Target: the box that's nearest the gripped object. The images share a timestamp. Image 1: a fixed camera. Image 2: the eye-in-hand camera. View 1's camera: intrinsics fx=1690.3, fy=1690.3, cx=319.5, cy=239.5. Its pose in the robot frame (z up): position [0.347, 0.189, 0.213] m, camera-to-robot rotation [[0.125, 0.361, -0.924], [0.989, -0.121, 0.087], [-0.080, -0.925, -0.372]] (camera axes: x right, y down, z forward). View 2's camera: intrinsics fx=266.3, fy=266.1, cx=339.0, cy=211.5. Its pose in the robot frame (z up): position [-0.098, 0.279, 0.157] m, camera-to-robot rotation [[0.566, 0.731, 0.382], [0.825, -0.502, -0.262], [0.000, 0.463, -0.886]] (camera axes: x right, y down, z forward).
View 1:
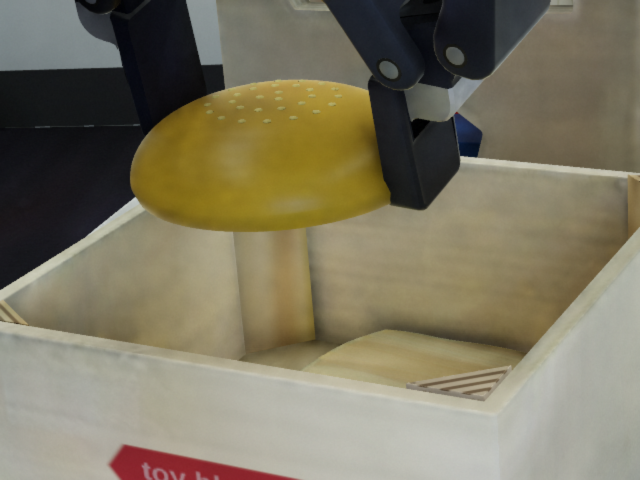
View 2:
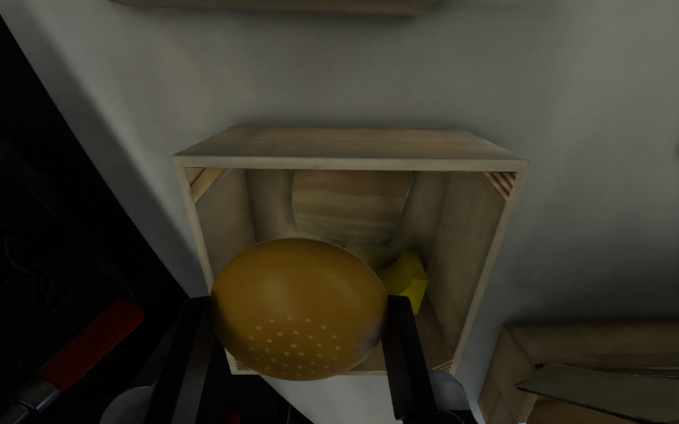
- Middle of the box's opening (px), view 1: (345, 246)
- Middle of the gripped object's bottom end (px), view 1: (281, 181)
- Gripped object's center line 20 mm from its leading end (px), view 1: (273, 102)
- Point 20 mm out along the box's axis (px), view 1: (339, 166)
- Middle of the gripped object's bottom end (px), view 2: (301, 304)
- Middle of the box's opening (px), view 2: (346, 293)
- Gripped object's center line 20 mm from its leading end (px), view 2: (294, 347)
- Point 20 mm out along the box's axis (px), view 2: (347, 328)
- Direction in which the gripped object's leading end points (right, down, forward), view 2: [0.00, -0.47, 0.88]
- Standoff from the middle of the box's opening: 12 mm
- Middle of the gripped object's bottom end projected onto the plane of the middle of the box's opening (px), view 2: (305, 283)
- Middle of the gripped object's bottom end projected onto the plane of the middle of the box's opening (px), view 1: (285, 229)

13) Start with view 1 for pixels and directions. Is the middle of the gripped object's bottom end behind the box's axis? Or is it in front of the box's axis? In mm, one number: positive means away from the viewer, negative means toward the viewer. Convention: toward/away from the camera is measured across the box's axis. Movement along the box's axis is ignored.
15

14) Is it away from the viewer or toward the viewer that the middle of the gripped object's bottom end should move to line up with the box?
Toward

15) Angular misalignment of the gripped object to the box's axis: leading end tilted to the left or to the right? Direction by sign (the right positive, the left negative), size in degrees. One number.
0

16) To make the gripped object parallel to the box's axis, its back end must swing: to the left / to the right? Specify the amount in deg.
0 degrees

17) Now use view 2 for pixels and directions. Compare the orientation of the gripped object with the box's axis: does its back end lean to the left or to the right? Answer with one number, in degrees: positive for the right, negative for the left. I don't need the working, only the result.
0
